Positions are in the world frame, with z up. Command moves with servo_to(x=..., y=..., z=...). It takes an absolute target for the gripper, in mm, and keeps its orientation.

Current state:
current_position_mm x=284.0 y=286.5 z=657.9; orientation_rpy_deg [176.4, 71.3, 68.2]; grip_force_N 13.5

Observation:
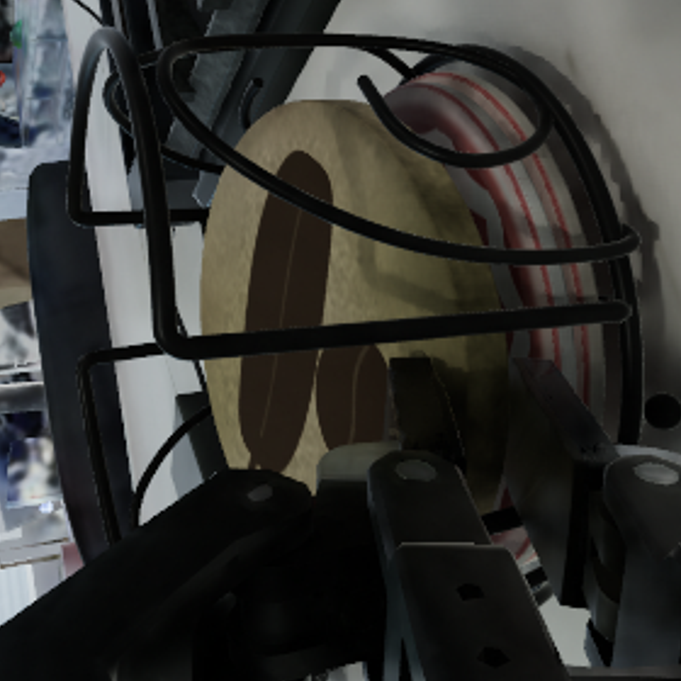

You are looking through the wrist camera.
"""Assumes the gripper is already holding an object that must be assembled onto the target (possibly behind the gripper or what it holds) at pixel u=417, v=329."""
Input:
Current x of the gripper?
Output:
284.0
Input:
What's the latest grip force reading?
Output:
13.5 N
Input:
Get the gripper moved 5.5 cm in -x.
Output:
servo_to(x=229.0, y=286.5, z=657.9)
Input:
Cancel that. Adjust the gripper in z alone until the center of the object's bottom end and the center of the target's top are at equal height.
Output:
servo_to(x=284.0, y=286.5, z=641.2)
